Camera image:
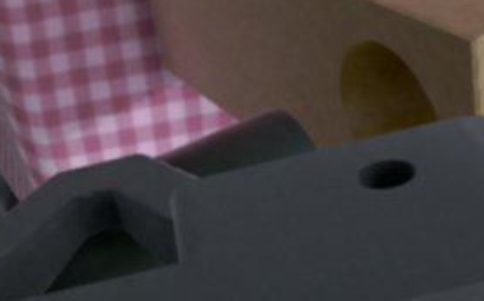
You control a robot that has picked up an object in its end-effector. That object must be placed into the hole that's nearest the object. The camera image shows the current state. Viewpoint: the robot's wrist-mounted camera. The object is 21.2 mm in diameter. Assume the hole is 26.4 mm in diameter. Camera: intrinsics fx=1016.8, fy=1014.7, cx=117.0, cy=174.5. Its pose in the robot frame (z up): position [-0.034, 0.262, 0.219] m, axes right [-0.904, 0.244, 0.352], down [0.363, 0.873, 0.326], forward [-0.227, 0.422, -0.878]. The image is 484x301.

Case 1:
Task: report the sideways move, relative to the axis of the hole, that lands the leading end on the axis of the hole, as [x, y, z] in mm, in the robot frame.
[0.0, -2.9, 1.8]
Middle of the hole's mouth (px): (389, 122)
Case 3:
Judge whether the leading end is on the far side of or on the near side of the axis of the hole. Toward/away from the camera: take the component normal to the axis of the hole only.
Far side
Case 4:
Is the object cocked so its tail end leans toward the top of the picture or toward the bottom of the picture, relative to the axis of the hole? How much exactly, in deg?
1° down
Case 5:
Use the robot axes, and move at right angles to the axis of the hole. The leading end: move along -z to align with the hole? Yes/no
No
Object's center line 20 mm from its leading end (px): (179, 224)
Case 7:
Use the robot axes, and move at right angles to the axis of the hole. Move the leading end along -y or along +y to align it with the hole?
-y
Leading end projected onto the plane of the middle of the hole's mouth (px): (384, 136)
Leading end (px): (296, 173)
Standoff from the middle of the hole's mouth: 16 mm
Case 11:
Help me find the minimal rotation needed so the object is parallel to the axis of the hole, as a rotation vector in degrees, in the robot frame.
[0, 1, -1]
